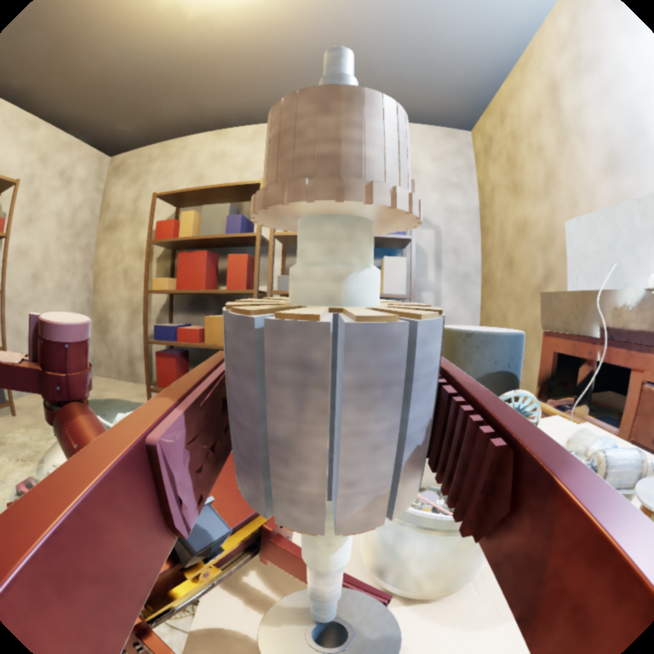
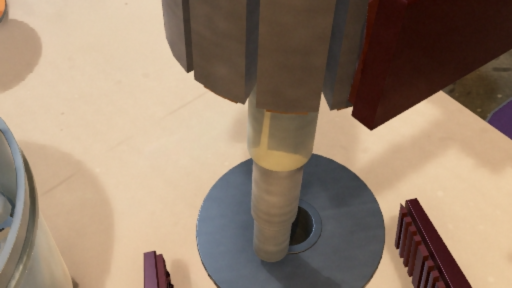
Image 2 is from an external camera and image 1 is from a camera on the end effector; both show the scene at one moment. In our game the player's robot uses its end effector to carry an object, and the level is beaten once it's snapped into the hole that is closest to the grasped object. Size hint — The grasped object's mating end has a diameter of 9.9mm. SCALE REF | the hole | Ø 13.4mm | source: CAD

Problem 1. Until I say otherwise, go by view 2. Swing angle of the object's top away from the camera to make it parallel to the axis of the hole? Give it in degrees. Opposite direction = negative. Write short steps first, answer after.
If it were straight, the object would be seen about 28° from end-on
It's seen about 31° from end-on
Its top leans 31 - 28 = 3° farther from the camera, so its leading end points closer to the camera
Answer: -3

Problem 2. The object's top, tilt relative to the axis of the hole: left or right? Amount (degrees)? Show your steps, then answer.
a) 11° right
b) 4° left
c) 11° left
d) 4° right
Leading end at (270, 248)
50 mm back along its center line: (281, 130)
If it were straight, that would be at (265, 138)
The difference has a component of 15.8 px right
At about 4.57 px/mm, that's 15.8 / 4.57 = 3.5 mm
Its top leans asin(3.5 / 50) = 4° that way, so its leading end points left
Answer: d

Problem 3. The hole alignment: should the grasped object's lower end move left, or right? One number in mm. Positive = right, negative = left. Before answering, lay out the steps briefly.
Leading end at (270, 248), hole at (289, 224)
Gap along the axis ≈ 1.5 mm
Pushed straight in, it lands at (270, 250)
Its miss has a component of 19.6 px left
Scale that way ≈ 3.47 px/mm
Offset = 19.6 / 3.47 = 5.6 mm
Answer: +5.6

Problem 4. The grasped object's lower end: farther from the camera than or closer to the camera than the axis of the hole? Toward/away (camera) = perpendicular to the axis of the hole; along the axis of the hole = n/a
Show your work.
View 2: leading end at (270, 248), hole at (289, 224)
View 1: leading end at (323, 614), hole at (330, 634)
Let g be the gap along the axis, d the offset away from view 2's camera, and s the offset to the right in view 2
s ≈ -5.7 mm
In view 2 it looks -6.7 mm out along the axis: 0.5 g + 0.86 d + 0.03 s = -6.7
In view 1 it looks 9.2 mm out along the axis: 0.47 g - 0.53 d - 0.71 s = 9.2
Solving: g = 1.5 mm, d = -8.4 mm
Answer: closer
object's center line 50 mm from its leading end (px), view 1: (326, 544)
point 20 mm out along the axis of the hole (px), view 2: (290, 186)
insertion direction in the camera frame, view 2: [0.04, 0.61, 0.79]
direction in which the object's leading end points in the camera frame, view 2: [-0.03, 0.65, 0.76]
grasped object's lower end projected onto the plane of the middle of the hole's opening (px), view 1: (323, 615)

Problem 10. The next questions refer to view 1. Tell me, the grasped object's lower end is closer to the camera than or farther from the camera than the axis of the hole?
farther

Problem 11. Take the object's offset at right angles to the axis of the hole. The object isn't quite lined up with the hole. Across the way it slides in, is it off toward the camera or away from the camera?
away
